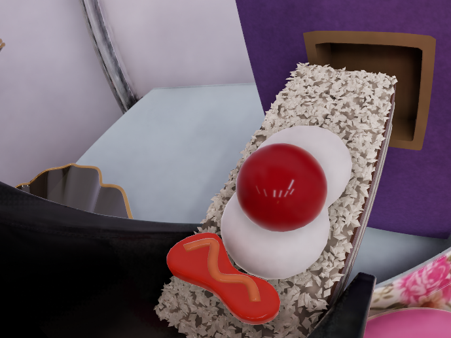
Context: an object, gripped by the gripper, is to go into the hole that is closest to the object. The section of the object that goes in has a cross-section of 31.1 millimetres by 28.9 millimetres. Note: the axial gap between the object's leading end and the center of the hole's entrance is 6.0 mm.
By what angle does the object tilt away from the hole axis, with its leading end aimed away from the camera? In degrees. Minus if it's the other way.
-11
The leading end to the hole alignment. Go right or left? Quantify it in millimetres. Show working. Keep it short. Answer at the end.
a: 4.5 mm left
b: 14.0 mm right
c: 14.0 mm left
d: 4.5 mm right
Leading end at (348, 104), hole at (368, 94)
Gap along the axis ≈ 6.0 mm
Pushed straight in, it lands at (353, 94)
Its miss has a component of 13.7 px left
Scale that way ≈ 3.06 px/mm
Offset = 13.7 / 3.06 = 4.5 mm
Answer: d
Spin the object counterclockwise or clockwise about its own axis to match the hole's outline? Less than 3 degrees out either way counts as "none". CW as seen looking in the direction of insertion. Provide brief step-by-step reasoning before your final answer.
Across its leading end, its midline runs from (306, 96) to (394, 111)
Matched to the hole, that would run from (306, 99) to (394, 109)
So it's rolled about 4° clockwise
Answer: Counterclockwise
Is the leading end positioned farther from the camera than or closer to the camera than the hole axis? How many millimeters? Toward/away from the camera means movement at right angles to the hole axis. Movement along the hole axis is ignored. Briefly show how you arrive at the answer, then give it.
Leading end at (348, 104), hole at (368, 94)
Gap along the axis ≈ 6.0 mm
Pushed straight in, it lands at (353, 94)
Its miss has a component of 5.4 px farther from the camera
Scale that way ≈ 2.52 px/mm
Offset = 5.4 / 2.52 = 2.1 mm
Answer: 2.1 mm farther
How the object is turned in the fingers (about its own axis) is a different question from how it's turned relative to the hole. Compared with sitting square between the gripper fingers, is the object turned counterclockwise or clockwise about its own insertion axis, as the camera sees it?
Clockwise
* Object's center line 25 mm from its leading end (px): (320, 173)
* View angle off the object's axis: 49 degrees
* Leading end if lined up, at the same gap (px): (364, 105)
